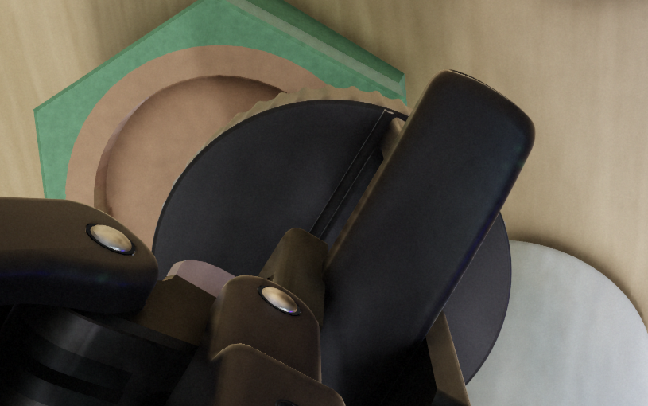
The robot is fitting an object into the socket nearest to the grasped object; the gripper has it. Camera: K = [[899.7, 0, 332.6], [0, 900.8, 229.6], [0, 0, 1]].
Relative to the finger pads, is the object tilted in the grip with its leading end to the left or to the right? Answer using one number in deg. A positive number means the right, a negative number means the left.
0

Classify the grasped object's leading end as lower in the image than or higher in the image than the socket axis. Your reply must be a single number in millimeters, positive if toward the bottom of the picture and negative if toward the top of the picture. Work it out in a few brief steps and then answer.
Leading end at (331, 247), socket at (224, 208)
Gap along the axis ≈ 50.6 mm
Pushed straight in, it lands at (336, 191)
Its miss has a component of 17.1 px toward the top of the picture
Scale that way ≈ 3.66 px/mm
Offset = 17.1 / 3.66 = 4.7 mm
So: -4.7

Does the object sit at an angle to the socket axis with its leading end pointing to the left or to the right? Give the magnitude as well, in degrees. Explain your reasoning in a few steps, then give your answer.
Leading end at (331, 247)
50 mm back along its center line: (327, 343)
If it were straight, that would be at (324, 341)
The difference has a component of 2.9 px to the right
At about 6.37 px/mm, that's 2.9 / 6.37 = 0.5 mm
Its back end leans asin(0.5 / 50) = 1° that way, so its leading end points to the left
So: Left, 1°

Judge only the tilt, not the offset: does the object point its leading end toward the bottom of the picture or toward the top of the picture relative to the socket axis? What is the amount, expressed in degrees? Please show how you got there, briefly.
Leading end at (331, 247)
50 mm back along its center line: (327, 343)
If it were straight, that would be at (324, 341)
The difference has a component of 2.1 px toward the bottom of the picture
At about 5.92 px/mm, that's 2.1 / 5.92 = 0.4 mm
Its back end leans asin(0.4 / 50) = 0° that way
So: 0°
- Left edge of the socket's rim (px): (93, 207)
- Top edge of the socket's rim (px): (220, 75)
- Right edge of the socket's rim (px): (357, 209)
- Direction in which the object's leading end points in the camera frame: [0.01, -0.28, 0.96]
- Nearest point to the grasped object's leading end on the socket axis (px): (192, 268)
